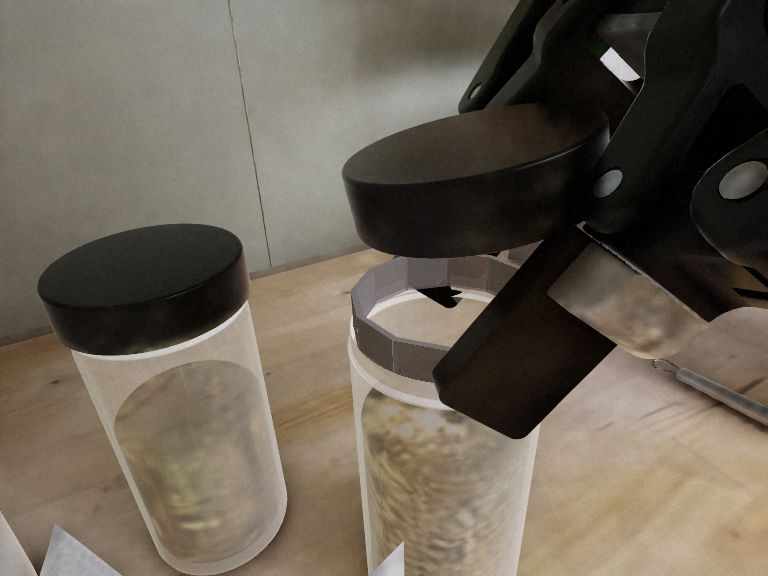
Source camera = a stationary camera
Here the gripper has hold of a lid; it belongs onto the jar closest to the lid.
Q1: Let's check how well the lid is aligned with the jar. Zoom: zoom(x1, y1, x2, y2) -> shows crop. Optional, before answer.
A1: zoom(210, 50, 650, 490)
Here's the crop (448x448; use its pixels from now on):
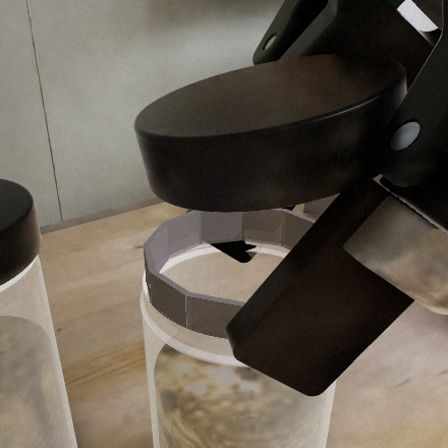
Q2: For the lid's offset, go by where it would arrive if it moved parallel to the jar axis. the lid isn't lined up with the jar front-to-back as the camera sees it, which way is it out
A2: back, away from the camera
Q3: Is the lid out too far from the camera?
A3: Yes
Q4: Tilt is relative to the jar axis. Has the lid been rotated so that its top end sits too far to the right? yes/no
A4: no
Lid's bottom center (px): (270, 154)
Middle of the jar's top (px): (243, 244)
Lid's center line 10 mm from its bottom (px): (263, 105)
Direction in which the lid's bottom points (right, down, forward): [0.23, 0.85, 0.47]
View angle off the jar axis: 60°
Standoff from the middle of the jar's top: 20.2 mm
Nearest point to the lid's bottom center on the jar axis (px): (247, 157)
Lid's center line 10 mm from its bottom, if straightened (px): (273, 104)
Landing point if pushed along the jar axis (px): (264, 241)
